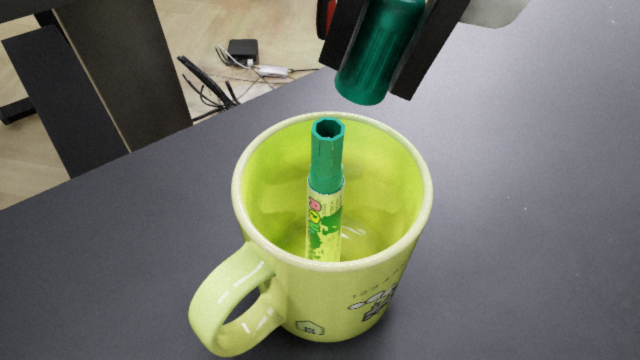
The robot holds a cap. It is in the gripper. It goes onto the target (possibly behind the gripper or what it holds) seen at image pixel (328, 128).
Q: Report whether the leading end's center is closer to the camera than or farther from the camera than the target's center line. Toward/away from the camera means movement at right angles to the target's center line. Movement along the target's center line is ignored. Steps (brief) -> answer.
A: Leading end at [359, 86], target at [328, 128]
Gap along the axis ≈ 23.1 mm
Pushed straight on, it lands at [353, 137]
Its miss has a component of 7.2 px closer to the camera
Scale that way ≈ 1.93 px/mm
Offset = 7.2 / 1.93 = 3.7 mm
=> closer

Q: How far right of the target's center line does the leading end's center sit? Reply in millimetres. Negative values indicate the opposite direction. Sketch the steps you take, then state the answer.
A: Leading end at [359, 86], target at [328, 128]
Gap along the axis ≈ 23.1 mm
Pushed straight on, it lands at [353, 137]
Its miss has a component of 25.8 px right
Scale that way ≈ 2.71 px/mm
Offset = 25.8 / 2.71 = 9.5 mm
=> 9.5
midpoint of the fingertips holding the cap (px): [369, 62]
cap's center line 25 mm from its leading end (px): [389, 17]
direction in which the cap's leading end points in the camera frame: [-0.25, 0.56, 0.79]
